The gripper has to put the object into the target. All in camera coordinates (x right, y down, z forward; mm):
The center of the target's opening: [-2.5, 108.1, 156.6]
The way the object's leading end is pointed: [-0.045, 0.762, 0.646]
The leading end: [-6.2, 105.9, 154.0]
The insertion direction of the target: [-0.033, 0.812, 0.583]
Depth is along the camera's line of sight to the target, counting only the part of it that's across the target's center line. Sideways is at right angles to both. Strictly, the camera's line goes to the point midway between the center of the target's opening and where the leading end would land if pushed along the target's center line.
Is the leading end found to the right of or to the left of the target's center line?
left

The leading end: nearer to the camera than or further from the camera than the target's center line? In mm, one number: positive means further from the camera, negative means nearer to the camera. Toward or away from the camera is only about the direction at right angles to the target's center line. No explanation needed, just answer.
-1

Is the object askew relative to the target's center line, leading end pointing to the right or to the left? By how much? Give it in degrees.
left, 1°

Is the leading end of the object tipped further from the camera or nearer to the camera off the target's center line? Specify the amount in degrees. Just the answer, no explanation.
further, 5°
